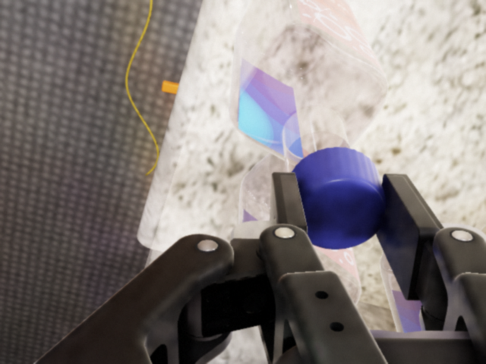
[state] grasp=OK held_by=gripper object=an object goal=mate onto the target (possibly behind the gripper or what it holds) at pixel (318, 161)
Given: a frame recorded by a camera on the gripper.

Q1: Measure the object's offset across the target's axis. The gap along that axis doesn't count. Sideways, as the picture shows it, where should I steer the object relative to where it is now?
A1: Further left
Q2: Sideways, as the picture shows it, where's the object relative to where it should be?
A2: Too far right
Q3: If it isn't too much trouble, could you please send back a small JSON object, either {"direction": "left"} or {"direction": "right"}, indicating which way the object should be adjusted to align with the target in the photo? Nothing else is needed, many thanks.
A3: {"direction": "left"}
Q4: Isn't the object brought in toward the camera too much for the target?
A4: Yes
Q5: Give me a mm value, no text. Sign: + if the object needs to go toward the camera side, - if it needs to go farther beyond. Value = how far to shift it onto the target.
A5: -4.3
